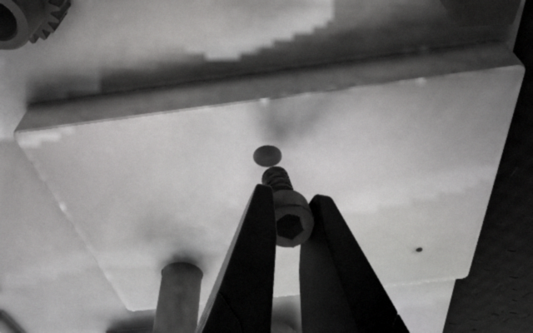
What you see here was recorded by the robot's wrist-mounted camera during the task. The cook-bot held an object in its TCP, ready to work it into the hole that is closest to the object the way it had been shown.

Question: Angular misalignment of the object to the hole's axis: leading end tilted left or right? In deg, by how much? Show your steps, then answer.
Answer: Leading end at (274, 177)
20 mm back along its center line: (284, 209)
If it were straight, that would be at (277, 228)
The difference has a component of 7.6 px right
At about 3.73 px/mm, that's 7.6 / 3.73 = 2.0 mm
Its rear end leans asin(2.0 / 20) = 6° that way, so its leading end points left
=> left, 6°
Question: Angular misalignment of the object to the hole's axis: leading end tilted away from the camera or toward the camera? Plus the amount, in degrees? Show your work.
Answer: Leading end at (274, 177)
20 mm back along its center line: (284, 209)
If it were straight, that would be at (277, 228)
The difference has a component of 15.4 px toward the camera
At about 2.45 px/mm, that's 15.4 / 2.45 = 6.3 mm
Its rear end leans asin(6.3 / 20) = 18° that way, so its leading end points away from the camera
=> away, 18°
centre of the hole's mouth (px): (267, 156)
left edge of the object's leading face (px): (261, 179)
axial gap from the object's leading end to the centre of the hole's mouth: 9.6 mm
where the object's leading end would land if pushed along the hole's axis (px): (273, 156)
